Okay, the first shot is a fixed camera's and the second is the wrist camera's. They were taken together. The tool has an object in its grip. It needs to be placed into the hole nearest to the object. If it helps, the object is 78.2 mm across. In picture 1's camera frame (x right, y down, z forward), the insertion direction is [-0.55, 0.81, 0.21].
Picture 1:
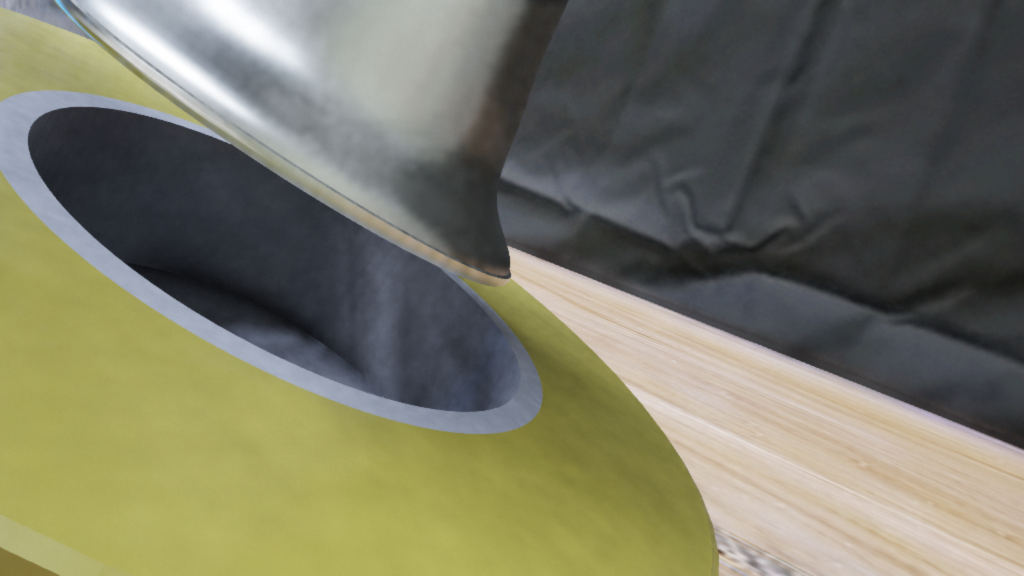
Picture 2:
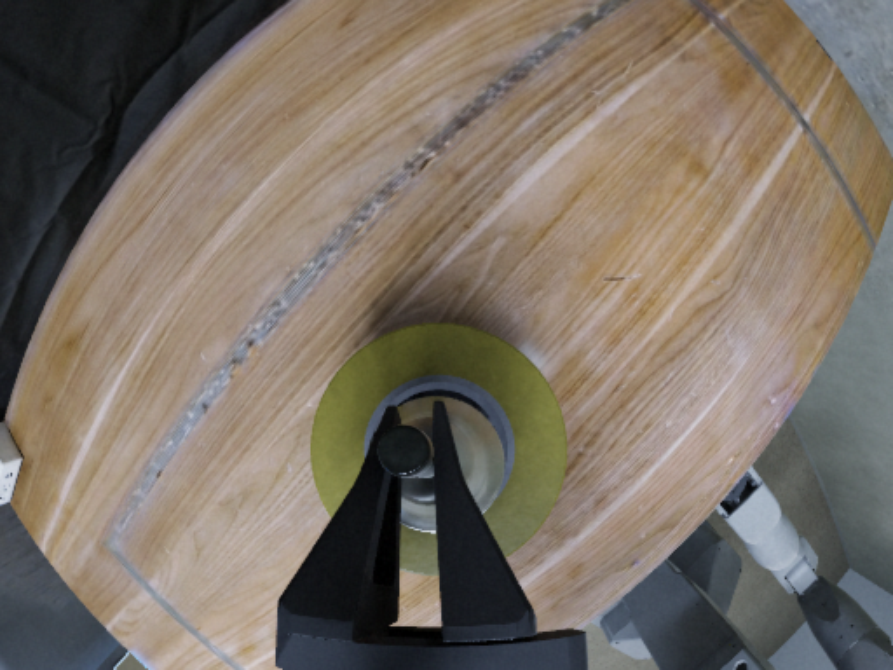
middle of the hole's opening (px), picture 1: (310, 248)
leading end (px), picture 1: (304, 146)
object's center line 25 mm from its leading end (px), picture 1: (392, 12)
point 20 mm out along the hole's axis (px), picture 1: (372, 143)
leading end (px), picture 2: (434, 464)
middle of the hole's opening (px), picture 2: (439, 449)
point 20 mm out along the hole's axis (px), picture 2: (440, 449)
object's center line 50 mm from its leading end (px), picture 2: (426, 461)
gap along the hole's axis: 14 mm
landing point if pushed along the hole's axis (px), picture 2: (434, 463)
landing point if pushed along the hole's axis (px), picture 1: (264, 217)
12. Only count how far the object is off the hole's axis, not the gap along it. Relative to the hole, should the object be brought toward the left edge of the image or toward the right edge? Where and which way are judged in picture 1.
It should be brought toward the right edge.
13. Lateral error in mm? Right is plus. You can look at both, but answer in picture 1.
-9 mm
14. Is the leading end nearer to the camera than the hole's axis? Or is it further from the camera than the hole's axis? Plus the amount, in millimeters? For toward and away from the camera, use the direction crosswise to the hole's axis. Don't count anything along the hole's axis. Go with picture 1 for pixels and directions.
further, 3 mm
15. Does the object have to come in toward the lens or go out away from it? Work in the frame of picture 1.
in
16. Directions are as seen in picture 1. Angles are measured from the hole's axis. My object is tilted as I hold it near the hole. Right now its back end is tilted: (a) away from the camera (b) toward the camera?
a
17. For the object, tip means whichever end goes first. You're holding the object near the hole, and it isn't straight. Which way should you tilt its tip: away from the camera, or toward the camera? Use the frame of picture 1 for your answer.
away
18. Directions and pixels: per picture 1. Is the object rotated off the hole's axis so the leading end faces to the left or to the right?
left
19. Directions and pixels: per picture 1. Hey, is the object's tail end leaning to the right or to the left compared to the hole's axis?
right
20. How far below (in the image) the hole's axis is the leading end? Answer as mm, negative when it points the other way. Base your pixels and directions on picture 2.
9
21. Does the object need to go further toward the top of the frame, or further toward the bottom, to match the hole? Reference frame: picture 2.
Further toward the top
